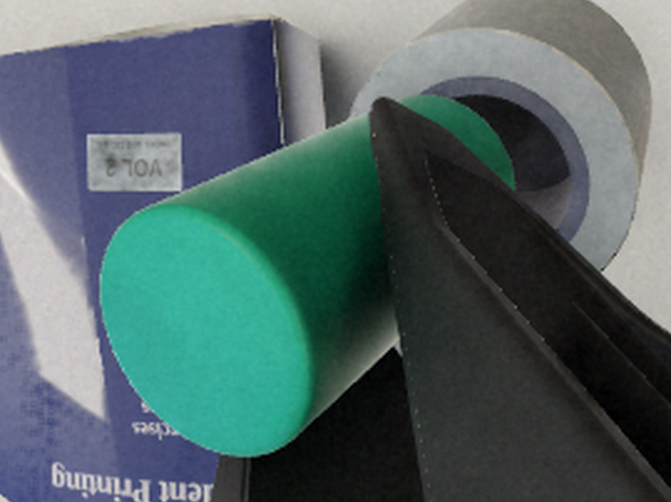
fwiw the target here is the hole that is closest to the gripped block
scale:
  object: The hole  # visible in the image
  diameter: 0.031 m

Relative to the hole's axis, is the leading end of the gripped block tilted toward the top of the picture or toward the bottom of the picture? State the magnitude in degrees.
6° down
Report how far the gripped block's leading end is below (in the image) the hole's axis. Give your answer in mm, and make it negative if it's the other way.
-3.4
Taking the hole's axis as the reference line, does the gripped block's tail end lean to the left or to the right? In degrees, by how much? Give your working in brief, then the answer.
Leading end at (433, 181)
50 mm back along its center line: (250, 297)
If it were straight, that would be at (300, 353)
The difference has a component of 50.8 px to the left
At about 8.07 px/mm, that's 50.8 / 8.07 = 6.3 mm
Its tail end leans asin(6.3 / 50) = 7° that way, so its leading end points to the right
=> 7° left
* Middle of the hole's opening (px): (484, 179)
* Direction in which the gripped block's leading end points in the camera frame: [0.47, -0.21, 0.86]
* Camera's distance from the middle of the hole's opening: 14.5 cm
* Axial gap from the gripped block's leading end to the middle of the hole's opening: 10.9 mm
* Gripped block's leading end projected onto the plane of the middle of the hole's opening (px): (451, 157)
